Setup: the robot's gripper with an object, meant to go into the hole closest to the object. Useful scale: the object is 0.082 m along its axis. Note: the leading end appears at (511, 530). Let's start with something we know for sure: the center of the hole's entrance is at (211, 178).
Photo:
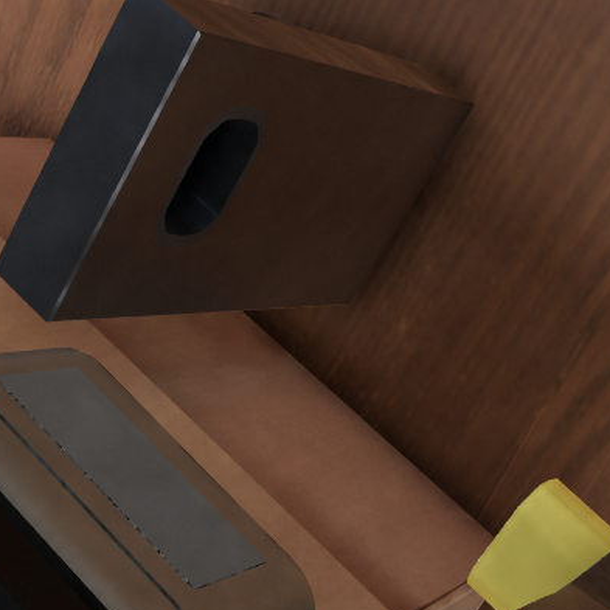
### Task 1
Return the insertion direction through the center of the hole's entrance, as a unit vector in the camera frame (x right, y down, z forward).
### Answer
[-0.72, -0.64, 0.27]

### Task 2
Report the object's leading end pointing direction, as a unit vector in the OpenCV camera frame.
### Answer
[-0.72, -0.64, 0.28]

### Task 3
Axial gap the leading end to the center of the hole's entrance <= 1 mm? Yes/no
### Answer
No

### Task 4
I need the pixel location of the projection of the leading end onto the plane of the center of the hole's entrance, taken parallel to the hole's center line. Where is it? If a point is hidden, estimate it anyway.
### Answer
(182, 230)

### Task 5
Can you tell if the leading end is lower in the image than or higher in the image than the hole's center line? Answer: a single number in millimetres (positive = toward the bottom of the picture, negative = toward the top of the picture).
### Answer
11

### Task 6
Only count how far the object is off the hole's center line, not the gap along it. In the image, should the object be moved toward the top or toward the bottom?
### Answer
Top

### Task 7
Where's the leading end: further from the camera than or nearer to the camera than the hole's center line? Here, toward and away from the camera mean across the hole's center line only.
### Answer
Further

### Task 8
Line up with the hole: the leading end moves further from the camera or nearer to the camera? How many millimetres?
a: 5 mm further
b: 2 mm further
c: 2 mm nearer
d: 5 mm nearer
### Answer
d
